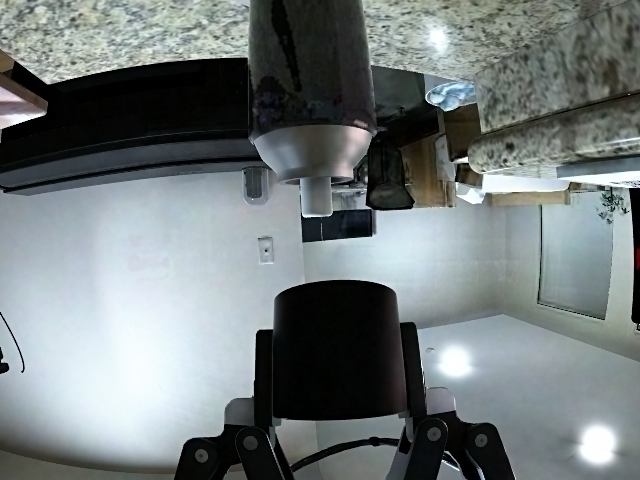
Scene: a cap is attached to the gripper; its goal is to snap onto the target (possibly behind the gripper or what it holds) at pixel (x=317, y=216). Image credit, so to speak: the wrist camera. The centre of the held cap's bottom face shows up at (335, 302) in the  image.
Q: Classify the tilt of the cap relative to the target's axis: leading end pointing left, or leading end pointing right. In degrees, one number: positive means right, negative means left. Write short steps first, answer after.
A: Leading end at (335, 302)
30 mm back along its center line: (338, 374)
If it were straight, that would be at (338, 365)
The difference has a component of 1.2 px left
At about 2.39 px/mm, that's 1.2 / 2.39 = 0.5 mm
Its back end leans asin(0.5 / 30) = 1° that way, so its leading end points right
Answer: 1
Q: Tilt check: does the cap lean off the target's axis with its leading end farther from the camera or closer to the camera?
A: Farther
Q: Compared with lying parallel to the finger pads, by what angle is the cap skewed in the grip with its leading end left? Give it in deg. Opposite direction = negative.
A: -1
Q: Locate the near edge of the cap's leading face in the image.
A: (336, 279)
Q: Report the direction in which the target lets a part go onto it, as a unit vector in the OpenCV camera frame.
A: [-0.06, -1.00, -0.08]
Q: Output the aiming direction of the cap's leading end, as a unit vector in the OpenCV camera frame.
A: [-0.02, -0.87, 0.49]
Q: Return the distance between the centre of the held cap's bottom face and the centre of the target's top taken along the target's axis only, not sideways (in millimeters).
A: 36.1 mm
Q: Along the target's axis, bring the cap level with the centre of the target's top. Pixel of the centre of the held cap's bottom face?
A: (330, 215)
